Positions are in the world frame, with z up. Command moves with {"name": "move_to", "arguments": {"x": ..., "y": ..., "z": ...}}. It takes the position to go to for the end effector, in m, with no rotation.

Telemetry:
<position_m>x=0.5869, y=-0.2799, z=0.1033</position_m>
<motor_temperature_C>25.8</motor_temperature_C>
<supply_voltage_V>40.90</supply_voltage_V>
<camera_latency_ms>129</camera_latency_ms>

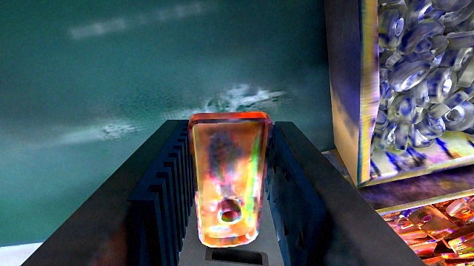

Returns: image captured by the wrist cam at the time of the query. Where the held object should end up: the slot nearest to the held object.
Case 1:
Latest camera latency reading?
129 ms

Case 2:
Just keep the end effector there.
{"name": "move_to", "arguments": {"x": 0.5869, "y": -0.2799, "z": 0.1033}}
